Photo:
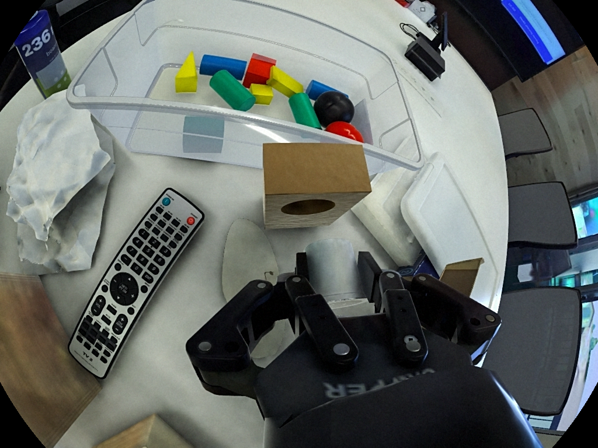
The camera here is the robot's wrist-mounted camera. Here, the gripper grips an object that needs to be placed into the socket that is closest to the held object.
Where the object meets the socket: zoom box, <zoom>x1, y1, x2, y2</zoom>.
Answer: <zoom>210, 170, 400, 360</zoom>
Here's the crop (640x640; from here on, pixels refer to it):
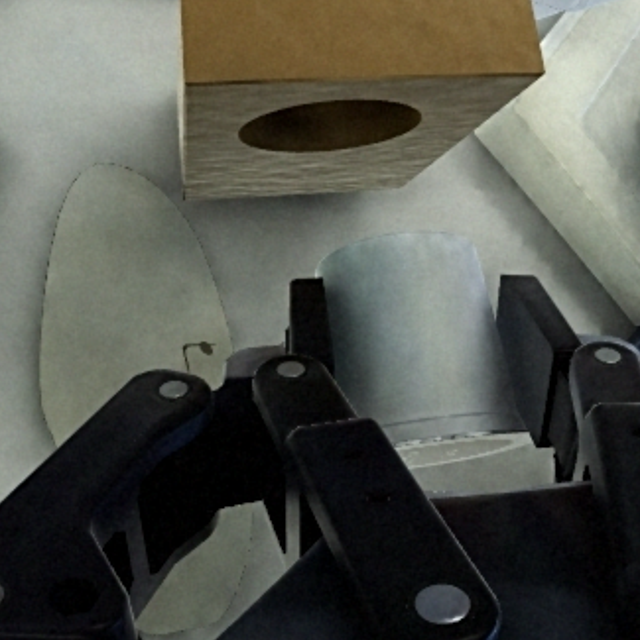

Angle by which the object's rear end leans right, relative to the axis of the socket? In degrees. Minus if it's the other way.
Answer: 2

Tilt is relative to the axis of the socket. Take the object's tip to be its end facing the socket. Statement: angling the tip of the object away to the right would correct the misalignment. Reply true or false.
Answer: true

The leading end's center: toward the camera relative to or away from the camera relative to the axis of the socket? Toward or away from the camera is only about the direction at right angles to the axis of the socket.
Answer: away

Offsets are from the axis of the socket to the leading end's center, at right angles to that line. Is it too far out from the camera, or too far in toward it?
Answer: Too far out from the camera, 3.1 mm.

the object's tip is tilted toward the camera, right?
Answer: no

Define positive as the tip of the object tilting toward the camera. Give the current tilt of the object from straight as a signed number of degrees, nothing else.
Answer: -15

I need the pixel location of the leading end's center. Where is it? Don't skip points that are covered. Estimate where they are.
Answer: (395, 261)

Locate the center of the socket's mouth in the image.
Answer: (330, 128)

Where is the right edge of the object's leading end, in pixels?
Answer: (475, 250)

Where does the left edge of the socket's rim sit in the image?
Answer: (239, 139)

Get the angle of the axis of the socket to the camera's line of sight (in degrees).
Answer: 74°

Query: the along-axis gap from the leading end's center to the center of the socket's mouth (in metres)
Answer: 0.0319 m

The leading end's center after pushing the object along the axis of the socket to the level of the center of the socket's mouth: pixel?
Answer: (380, 126)

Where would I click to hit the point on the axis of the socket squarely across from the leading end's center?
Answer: (344, 265)

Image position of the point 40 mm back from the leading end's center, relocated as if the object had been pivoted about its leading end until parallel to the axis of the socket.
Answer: (412, 436)
